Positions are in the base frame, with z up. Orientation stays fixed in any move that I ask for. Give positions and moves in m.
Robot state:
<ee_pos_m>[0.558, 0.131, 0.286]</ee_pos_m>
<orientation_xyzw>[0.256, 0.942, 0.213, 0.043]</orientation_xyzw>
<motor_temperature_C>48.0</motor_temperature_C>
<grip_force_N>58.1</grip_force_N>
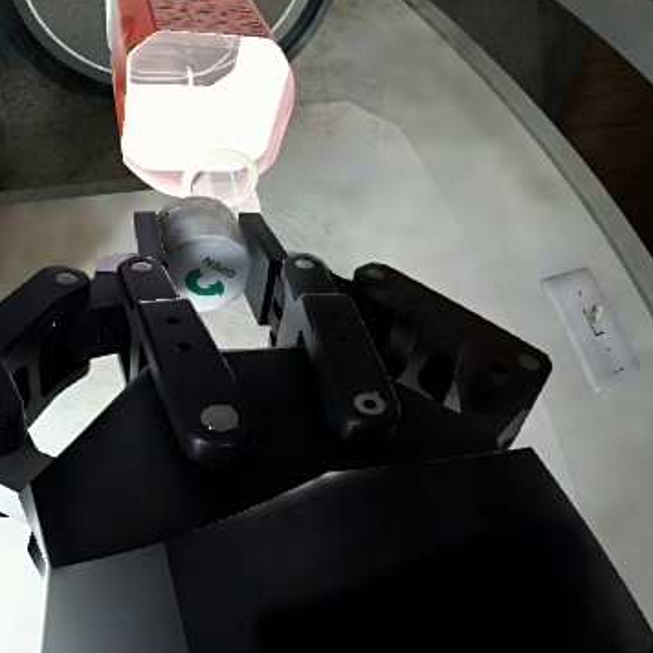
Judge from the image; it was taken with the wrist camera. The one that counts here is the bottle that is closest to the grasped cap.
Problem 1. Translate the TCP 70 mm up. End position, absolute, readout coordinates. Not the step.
[0.558, 0.131, 0.356]
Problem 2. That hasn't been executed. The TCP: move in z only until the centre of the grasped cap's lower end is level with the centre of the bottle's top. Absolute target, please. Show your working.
Now at [0.558, 0.131, 0.286]
Move by [0.000, 0.000, -0.016]
x: 0.558 + 0.000 = 0.558
y: 0.131 + 0.000 = 0.131
z: 0.286 - 0.016 = 0.270
=> [0.558, 0.131, 0.270]
